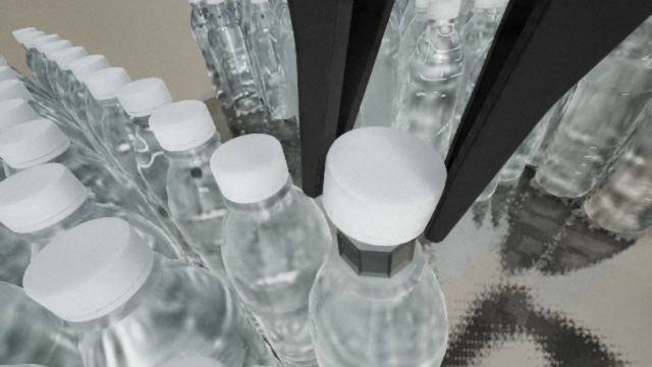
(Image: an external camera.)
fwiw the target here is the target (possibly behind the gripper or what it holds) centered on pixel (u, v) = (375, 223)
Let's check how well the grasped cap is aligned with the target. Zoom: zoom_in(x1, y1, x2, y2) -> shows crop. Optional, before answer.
zoom_in(290, 140, 450, 300)
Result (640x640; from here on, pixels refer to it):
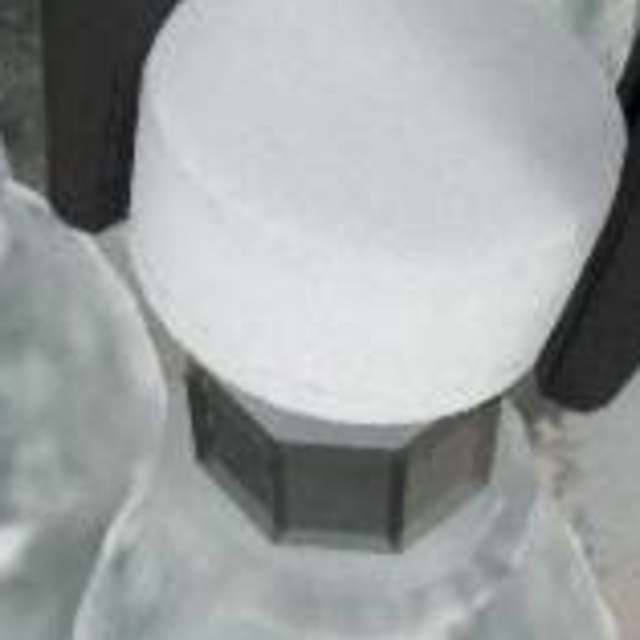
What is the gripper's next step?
Tilt the grasped cap's tail end 10° left and 4° away from the camera, pivoting on its leading end. Then guide it straight on.
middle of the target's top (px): [342, 334]
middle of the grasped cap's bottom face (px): [341, 241]
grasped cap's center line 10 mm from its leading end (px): [371, 134]
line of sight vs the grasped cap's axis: 42°
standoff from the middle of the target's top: 9 mm
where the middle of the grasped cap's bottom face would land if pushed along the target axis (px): [341, 328]
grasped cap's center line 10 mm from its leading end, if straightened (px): [342, 124]
